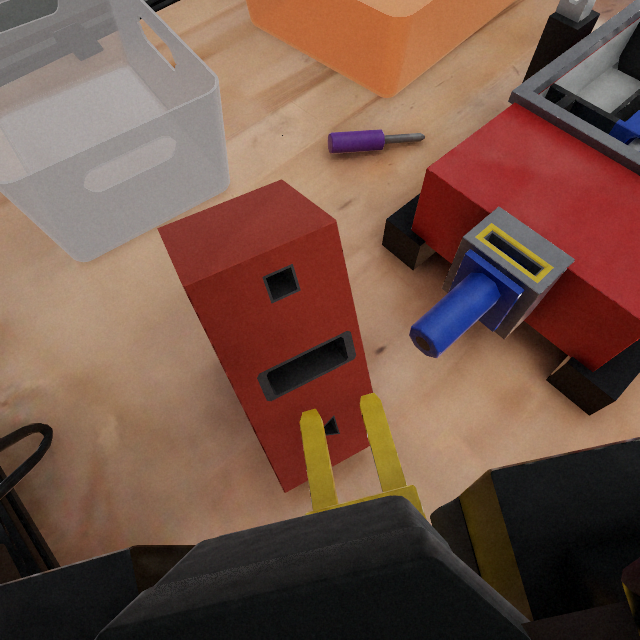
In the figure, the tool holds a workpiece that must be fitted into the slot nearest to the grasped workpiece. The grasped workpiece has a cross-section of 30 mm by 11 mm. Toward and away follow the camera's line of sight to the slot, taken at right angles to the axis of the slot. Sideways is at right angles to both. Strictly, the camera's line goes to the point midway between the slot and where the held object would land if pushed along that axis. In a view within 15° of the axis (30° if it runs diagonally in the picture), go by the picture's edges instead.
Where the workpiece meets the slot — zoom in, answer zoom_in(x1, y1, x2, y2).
zoom_in(210, 300, 470, 560)
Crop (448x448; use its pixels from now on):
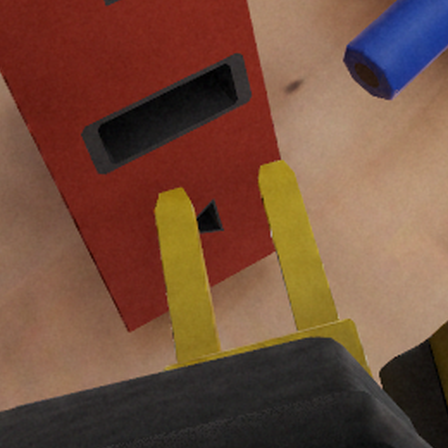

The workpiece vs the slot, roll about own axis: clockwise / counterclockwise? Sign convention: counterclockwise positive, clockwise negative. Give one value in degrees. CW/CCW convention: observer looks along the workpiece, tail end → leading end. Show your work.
Across its leading end, its midline runs from [157, 195] to [285, 160]
Matched to the slot, that would run from [156, 193] to [286, 162]
So it's rolled about 3° counterclockwise
Final answer: 3

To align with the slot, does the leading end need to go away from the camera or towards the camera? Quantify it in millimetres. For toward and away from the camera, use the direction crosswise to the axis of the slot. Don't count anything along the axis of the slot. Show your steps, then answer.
Leading end at [221, 177], slot at [170, 114]
Gap along the axis ≈ 27.3 mm
Pushed straight in, it lands at [162, 95]
Its miss has a component of 19.9 px towards the camera
Scale that way ≈ 3.42 px/mm
Offset = 19.9 / 3.42 = 5.8 mm
Final answer: Away, 5.8 mm

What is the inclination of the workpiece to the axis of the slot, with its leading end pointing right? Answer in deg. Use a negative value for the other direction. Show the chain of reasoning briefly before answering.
Leading end at [221, 177]
30 mm back along its center line: [257, 334]
If it were straight, that would be at [308, 300]
The difference has a component of 62.2 px left
At about 6.44 px/mm, that's 62.2 / 6.44 = 9.7 mm
Its tail end leans asin(9.7 / 30) = 19° that way, so its leading end points right
Final answer: 19

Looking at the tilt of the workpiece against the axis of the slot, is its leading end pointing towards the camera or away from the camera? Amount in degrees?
Towards, 4 deg

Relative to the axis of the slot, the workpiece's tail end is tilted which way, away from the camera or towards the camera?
Away

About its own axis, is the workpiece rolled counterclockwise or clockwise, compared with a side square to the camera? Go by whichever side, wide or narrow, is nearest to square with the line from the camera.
Counterclockwise

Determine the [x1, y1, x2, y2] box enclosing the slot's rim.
[95, 61, 238, 166]

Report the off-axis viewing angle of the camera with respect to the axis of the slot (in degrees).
44 deg

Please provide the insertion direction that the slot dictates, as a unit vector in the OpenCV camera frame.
[-0.42, -0.50, 0.76]

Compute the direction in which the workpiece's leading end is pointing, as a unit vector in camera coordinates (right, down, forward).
[-0.16, -0.70, 0.70]

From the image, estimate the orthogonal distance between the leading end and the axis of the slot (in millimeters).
5.9 mm
